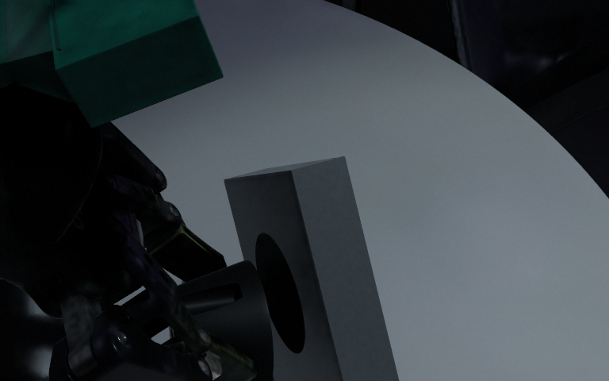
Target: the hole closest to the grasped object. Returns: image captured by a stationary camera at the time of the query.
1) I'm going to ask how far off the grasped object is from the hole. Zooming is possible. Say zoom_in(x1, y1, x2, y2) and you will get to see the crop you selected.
zoom_in(160, 141, 400, 381)
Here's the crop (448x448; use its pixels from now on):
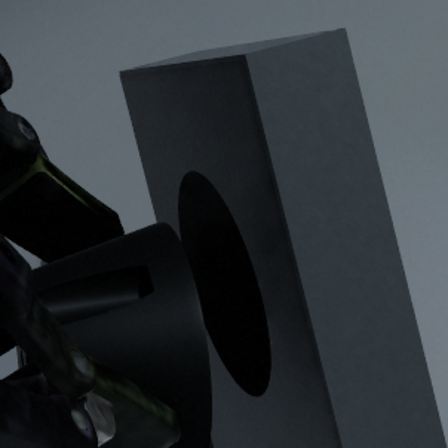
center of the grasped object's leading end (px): (177, 343)
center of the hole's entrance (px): (221, 283)
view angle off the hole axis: 74°
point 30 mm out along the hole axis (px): (119, 316)
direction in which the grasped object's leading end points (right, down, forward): [0.95, -0.10, 0.31]
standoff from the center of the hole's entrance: 22.5 mm
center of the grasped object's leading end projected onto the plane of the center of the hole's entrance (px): (257, 317)
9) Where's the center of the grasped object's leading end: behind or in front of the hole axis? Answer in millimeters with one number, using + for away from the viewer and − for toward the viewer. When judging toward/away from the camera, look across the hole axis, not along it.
-22.3
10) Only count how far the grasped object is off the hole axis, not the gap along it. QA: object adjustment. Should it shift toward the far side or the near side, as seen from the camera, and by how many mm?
Far side, 22.3 mm
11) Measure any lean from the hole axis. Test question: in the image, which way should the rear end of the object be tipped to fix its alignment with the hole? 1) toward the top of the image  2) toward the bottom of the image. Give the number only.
2
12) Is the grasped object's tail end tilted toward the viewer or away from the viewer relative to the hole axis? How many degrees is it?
away, 1°
